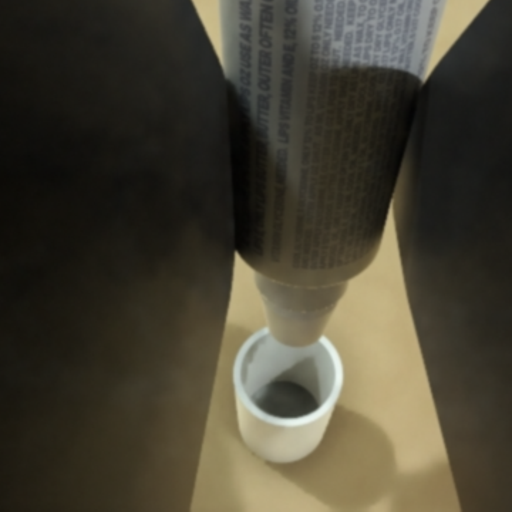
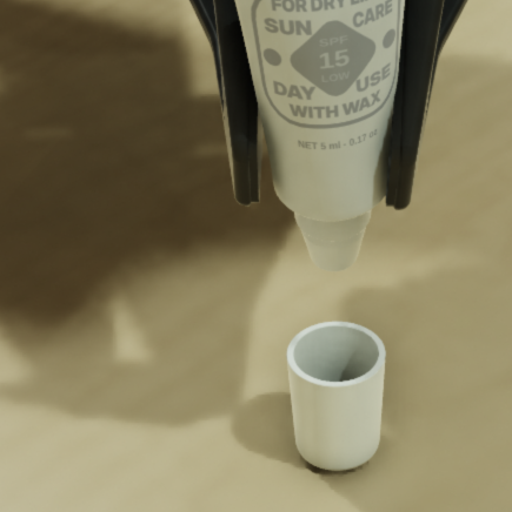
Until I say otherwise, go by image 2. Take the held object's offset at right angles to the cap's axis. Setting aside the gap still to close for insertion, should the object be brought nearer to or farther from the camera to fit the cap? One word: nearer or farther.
nearer

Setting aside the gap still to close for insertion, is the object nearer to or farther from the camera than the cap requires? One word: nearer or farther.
farther

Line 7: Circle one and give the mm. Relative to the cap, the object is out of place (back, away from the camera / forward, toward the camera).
Back, away from the camera, 1.5 mm

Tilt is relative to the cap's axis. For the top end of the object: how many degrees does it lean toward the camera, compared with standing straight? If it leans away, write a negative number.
+12.4°

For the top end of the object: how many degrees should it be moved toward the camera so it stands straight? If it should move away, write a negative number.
-12.4°

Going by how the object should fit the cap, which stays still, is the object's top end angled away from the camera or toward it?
The top end is angled 12.4 degrees toward the camera.
